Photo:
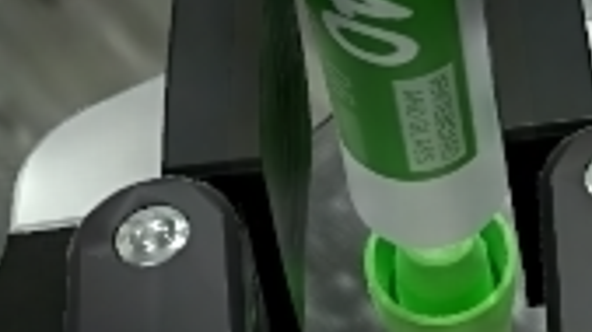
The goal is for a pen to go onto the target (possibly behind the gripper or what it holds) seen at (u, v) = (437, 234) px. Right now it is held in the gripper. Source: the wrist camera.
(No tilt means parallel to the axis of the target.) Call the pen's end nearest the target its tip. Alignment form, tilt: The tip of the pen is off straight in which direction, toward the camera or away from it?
The tip is off straight by 5° away from the camera.

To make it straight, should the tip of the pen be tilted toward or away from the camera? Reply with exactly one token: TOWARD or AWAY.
TOWARD
